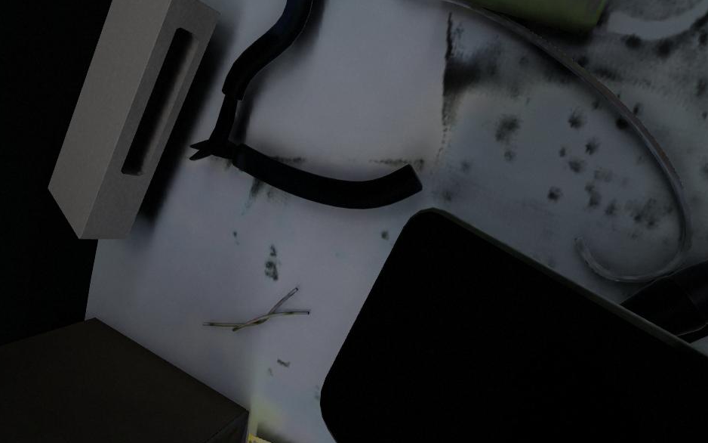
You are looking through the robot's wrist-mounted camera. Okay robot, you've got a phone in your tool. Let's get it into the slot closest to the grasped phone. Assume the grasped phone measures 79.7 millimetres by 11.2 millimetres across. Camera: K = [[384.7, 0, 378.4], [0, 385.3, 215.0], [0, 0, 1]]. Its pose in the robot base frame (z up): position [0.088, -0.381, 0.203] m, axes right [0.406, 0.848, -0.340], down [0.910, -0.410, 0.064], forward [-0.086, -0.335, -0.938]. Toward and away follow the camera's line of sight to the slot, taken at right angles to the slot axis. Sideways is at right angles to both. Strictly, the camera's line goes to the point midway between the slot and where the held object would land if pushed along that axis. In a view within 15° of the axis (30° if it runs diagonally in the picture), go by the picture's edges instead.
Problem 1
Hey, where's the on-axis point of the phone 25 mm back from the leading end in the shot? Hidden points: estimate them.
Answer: (422, 354)
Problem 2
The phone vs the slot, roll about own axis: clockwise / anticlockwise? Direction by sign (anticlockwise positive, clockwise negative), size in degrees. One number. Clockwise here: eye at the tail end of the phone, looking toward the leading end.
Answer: -3
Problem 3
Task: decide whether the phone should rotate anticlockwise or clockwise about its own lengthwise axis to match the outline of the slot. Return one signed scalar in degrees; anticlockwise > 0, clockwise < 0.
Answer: 3
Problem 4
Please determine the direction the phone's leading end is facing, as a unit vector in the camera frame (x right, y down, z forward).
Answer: [-0.60, -0.41, 0.68]
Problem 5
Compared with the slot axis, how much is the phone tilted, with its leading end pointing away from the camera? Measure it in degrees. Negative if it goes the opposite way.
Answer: 17
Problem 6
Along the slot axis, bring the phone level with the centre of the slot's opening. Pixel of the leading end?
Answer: (163, 109)
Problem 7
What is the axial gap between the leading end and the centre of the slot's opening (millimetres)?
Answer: 154 mm
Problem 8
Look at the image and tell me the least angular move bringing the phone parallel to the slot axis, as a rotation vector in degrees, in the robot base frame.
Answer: [-7, 14, -7]
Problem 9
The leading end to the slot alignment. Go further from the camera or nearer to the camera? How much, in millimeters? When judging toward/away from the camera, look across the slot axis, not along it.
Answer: Nearer, 2 mm
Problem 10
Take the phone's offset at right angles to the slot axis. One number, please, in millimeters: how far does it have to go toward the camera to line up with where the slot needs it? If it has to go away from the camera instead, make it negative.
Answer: +2 mm
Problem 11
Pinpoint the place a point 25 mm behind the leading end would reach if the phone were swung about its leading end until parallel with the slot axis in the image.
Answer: (428, 359)
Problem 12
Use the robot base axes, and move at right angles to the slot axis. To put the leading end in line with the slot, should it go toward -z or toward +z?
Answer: +z
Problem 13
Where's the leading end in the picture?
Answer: (371, 305)
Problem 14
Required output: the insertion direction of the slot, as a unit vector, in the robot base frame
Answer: [-0.82, -0.52, -0.22]
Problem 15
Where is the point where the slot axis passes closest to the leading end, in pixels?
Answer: (369, 305)
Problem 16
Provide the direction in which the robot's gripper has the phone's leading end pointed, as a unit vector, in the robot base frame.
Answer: [-0.68, -0.57, -0.46]
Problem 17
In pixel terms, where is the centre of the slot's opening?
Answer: (159, 107)
